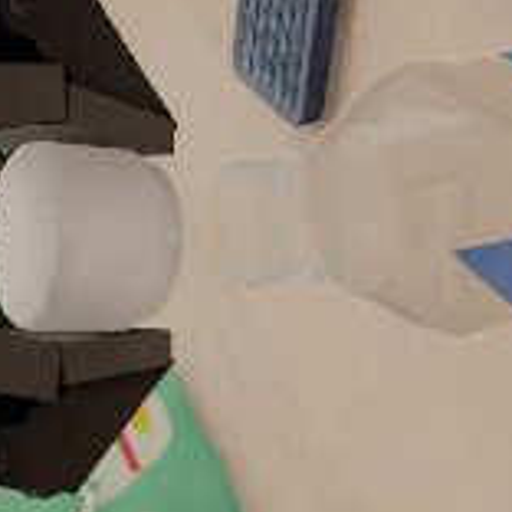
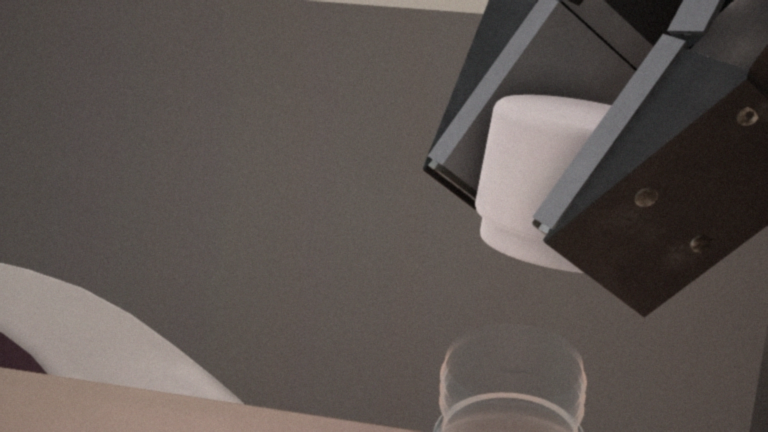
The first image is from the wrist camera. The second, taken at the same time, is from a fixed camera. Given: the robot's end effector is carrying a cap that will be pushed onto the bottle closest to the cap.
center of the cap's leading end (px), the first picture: (140, 240)
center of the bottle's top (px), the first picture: (241, 224)
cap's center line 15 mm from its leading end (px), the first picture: (68, 237)
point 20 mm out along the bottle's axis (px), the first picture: (149, 238)
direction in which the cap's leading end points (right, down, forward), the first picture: [0.60, 0.07, 0.80]
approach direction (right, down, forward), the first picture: [0.76, -0.12, 0.64]
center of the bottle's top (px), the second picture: (513, 371)
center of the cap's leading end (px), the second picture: (560, 247)
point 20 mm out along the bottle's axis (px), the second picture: (519, 279)
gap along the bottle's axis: 25 mm
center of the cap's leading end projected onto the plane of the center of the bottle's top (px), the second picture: (551, 361)
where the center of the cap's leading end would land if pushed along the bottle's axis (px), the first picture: (258, 223)
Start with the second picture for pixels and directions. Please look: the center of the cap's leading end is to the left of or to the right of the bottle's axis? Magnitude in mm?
7 mm right
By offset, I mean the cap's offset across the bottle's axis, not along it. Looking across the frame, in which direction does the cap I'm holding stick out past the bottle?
To the right.
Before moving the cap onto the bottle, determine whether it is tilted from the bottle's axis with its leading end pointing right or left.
left
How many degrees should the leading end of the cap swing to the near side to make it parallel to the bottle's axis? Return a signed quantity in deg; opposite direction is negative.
-15
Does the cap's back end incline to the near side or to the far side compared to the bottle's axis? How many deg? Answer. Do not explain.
15° to the far side
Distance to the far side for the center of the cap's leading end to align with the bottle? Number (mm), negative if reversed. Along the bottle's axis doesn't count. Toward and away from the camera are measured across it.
-4
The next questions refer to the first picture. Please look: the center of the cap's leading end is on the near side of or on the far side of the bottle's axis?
near side
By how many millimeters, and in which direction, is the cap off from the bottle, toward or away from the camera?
8 mm toward the camera
